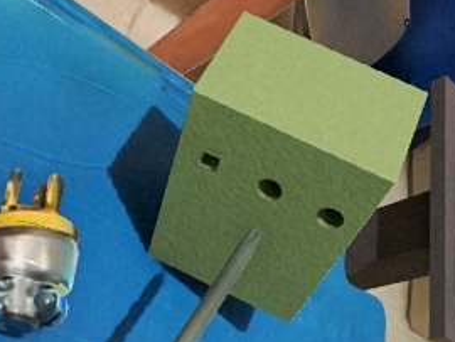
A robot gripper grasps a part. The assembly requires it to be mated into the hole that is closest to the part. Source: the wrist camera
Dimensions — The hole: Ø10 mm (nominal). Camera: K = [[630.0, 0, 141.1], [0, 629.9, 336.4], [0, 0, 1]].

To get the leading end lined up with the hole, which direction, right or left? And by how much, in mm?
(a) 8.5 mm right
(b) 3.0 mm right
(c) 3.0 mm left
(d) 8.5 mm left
c
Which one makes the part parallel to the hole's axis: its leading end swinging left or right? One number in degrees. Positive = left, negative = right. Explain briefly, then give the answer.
Leading end at [259, 228]
50 mm back along its center line: [193, 329]
If it were straight, that would be at [206, 337]
The difference has a component of 14.8 px left
At about 3.17 px/mm, that's 14.8 / 3.17 = 4.7 mm
Its tail end leans asin(4.7 / 50) = 5° that way, so its leading end points right
Answer: +5
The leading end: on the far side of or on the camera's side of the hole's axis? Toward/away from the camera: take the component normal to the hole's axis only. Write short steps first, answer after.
Leading end at [259, 228], hole at [268, 189]
Gap along the axis ≈ 16.4 mm
Pushed straight in, it lands at [274, 197]
Its miss has a component of 4.6 px away from the camera
Scale that way ≈ 2.01 px/mm
Offset = 4.6 / 2.01 = 2.3 mm
Answer: far side
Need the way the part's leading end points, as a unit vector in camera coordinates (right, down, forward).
[0.50, -0.72, 0.48]
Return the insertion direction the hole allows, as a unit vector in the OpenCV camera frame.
[0.42, -0.77, 0.47]
